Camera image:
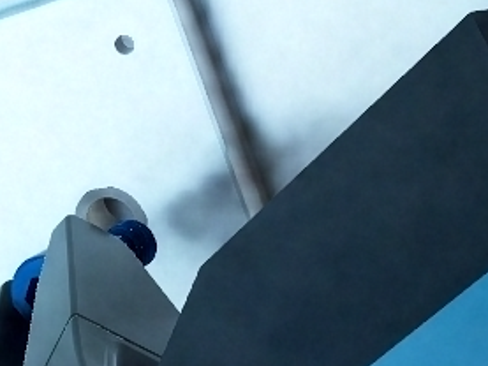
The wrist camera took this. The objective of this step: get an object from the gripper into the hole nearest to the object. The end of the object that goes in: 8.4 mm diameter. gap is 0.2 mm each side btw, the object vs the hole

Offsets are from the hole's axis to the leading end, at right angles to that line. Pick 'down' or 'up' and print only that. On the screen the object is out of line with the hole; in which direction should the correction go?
down

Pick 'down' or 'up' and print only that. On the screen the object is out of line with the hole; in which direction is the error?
up

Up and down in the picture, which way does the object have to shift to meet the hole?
Down

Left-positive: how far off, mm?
-7.3 mm

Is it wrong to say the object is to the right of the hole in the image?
No

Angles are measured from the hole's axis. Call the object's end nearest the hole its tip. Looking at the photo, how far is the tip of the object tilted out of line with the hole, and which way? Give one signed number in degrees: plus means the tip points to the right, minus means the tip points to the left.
12°

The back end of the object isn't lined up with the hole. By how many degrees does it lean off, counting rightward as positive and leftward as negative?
-12°

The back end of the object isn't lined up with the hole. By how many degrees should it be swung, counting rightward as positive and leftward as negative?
+12°
